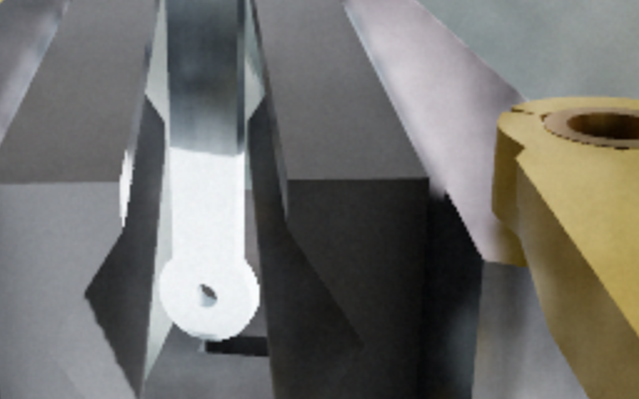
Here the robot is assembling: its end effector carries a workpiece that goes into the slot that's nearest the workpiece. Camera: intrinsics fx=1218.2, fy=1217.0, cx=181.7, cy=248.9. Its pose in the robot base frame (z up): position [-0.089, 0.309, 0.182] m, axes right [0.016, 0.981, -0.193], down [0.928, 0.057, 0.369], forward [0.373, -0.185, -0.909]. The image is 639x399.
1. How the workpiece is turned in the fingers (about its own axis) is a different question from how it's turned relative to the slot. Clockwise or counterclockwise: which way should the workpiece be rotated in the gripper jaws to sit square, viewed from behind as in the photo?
Counterclockwise
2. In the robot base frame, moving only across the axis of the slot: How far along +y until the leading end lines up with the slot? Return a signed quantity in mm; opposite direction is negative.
7
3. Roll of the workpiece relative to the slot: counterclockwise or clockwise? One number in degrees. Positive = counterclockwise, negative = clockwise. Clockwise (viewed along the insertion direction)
-12
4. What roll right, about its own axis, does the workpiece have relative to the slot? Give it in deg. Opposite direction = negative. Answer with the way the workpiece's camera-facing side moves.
-12
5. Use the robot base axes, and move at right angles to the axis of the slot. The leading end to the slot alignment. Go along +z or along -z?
+z
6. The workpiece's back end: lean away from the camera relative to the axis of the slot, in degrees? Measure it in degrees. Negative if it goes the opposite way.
-4
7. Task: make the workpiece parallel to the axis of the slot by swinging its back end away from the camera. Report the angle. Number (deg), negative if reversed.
4
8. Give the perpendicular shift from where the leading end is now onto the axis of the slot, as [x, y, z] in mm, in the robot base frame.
[0.0, 6.5, 1.9]
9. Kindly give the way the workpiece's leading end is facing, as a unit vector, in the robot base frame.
[1.00, -0.01, -0.07]
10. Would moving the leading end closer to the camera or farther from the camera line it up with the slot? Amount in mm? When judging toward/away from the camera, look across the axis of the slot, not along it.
3 mm closer
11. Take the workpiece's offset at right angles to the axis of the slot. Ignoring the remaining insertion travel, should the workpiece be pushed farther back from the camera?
No.
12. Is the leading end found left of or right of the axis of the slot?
left
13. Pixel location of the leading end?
x=209, y=334
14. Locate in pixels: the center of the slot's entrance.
x=261, y=346
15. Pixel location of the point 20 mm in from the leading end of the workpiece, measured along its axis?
x=207, y=179
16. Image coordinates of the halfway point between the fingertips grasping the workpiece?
x=205, y=61
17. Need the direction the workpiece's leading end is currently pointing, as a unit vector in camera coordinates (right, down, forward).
[0.02, 0.90, 0.44]
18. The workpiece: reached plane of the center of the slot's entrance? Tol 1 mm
yes
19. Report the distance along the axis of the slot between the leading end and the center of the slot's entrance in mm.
0 mm
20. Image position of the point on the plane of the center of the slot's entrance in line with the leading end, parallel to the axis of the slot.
x=209, y=335
